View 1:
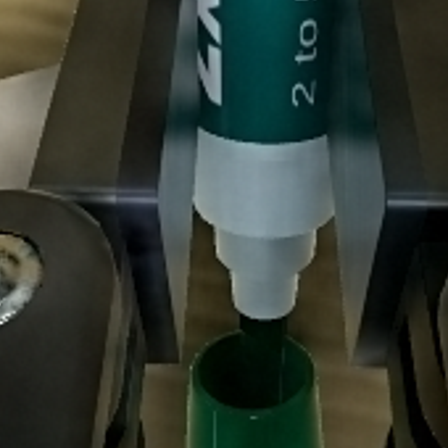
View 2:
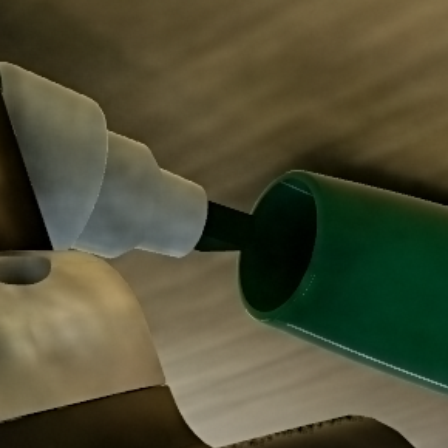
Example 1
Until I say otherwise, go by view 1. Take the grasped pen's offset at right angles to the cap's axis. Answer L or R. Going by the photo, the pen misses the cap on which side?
R
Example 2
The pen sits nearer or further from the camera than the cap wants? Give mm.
Nearer, 1.8 mm.
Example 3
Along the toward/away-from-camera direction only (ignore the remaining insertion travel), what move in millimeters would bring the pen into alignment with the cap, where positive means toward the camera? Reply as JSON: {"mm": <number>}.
{"mm": -1.8}
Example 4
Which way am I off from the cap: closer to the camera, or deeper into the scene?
Closer to the camera.
